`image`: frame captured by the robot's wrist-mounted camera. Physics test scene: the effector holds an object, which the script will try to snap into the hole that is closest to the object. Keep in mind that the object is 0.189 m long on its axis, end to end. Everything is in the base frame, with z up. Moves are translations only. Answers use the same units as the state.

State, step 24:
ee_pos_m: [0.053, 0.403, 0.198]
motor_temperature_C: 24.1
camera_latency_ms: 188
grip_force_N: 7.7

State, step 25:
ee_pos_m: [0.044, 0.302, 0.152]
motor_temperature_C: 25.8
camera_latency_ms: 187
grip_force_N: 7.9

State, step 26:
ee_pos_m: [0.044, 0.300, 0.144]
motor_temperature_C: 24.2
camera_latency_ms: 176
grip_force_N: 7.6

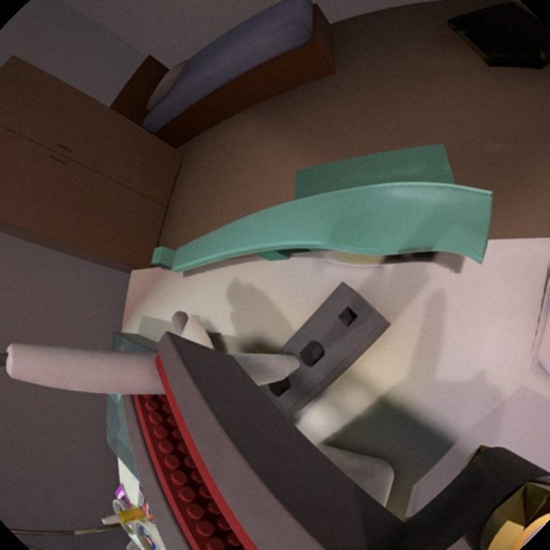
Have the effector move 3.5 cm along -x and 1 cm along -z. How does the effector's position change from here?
[-0.035, 0.000, -0.010]

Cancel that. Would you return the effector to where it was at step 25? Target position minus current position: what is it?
[0.000, 0.002, 0.008]
